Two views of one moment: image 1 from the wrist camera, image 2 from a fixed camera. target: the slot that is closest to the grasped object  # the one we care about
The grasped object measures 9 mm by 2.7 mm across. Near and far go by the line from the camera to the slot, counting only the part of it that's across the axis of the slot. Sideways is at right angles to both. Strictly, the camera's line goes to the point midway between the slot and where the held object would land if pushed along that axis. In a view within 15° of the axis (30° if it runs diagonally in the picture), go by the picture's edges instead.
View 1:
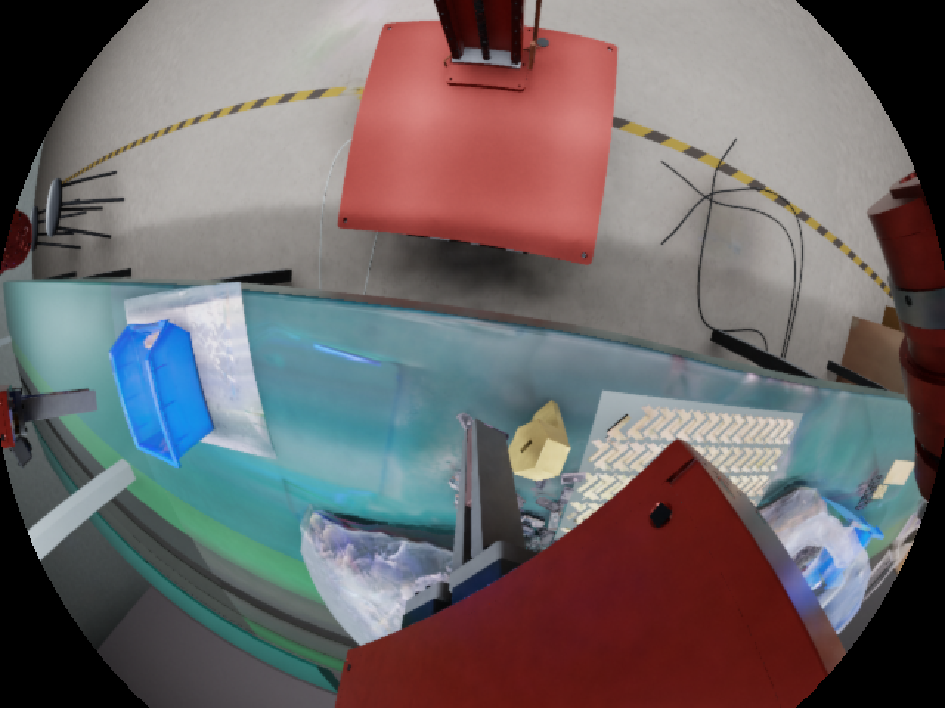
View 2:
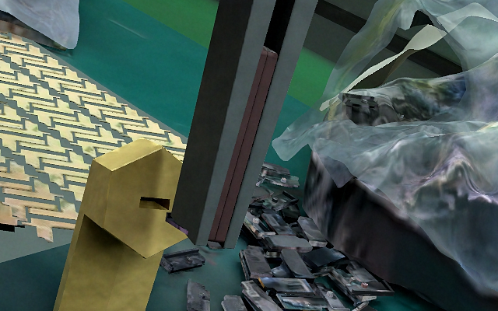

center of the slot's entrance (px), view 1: (526, 446)
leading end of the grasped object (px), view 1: (504, 441)
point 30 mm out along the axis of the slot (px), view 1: (485, 429)
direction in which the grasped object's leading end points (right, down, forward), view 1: [0.80, 0.45, 0.40]
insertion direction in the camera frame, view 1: [0.81, 0.45, 0.38]
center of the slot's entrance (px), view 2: (154, 203)
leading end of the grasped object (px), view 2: (180, 216)
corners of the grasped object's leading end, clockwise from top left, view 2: (166, 211), (194, 211), (194, 220), (165, 221)
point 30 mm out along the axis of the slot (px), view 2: (192, 226)
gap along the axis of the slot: 14 mm
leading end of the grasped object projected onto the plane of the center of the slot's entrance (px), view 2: (162, 205)
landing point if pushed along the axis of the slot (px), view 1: (522, 448)

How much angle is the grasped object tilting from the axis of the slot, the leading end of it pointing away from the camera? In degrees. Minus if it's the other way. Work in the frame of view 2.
+0.9

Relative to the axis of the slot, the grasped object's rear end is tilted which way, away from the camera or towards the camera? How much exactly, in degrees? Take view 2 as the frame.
0.9 degrees towards

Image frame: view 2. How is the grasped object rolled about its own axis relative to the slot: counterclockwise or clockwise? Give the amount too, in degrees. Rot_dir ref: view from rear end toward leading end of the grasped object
4.5 degrees counterclockwise

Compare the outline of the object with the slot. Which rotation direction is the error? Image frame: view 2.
Counterclockwise

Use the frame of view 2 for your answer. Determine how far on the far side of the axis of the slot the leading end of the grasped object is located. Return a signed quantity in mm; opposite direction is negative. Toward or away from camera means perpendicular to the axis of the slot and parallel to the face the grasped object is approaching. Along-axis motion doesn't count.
+3
